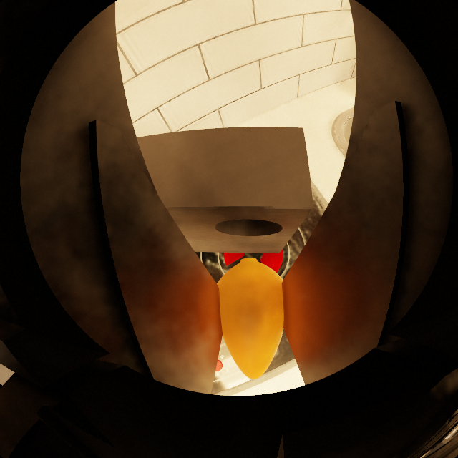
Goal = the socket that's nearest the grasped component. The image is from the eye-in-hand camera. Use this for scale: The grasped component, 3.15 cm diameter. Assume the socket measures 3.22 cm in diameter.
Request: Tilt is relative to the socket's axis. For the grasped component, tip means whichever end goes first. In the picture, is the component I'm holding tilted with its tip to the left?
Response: Yes
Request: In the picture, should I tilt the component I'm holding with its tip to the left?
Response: No
